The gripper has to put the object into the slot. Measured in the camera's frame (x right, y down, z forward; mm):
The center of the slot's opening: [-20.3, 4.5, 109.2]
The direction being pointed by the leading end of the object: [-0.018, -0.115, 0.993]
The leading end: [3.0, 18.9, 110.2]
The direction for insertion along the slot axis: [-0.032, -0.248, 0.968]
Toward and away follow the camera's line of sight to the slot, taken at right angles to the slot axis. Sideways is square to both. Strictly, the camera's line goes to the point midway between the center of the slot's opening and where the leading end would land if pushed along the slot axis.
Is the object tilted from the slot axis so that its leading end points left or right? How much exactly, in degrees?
Right, 1.9 degrees

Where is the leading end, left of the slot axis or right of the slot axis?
Right

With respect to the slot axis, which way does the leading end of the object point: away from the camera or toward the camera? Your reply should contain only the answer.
Away

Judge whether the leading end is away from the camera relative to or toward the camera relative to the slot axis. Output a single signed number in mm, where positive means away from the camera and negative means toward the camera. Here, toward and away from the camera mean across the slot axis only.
11
